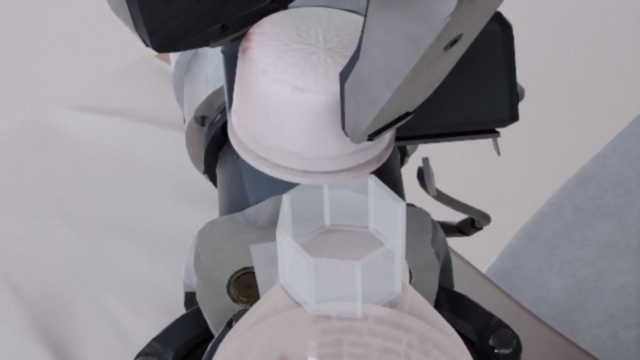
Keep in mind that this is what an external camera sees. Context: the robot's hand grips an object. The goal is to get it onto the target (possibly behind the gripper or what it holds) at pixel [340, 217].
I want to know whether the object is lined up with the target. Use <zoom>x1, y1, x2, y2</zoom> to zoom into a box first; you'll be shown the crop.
<zoom>140, 0, 470, 330</zoom>
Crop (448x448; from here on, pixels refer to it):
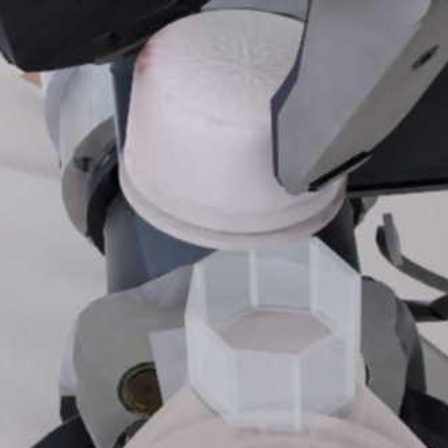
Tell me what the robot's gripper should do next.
Tilt the object's top 5.9 degrees left and 5.7 degrees towards the camera, pivoting on its leading end. Shift the object 5.4 mm right and 8.4 mm towards the camera. Then slide it straight on.
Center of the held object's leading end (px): (232, 177)
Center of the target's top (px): (272, 294)
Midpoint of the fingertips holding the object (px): (239, 137)
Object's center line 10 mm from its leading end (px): (237, 122)
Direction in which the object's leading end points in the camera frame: [-0.08, 0.76, 0.64]
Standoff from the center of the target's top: 16.7 mm
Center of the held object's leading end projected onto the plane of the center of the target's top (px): (235, 255)
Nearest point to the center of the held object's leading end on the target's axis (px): (270, 216)
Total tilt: 8.2 degrees
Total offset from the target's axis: 10.0 mm
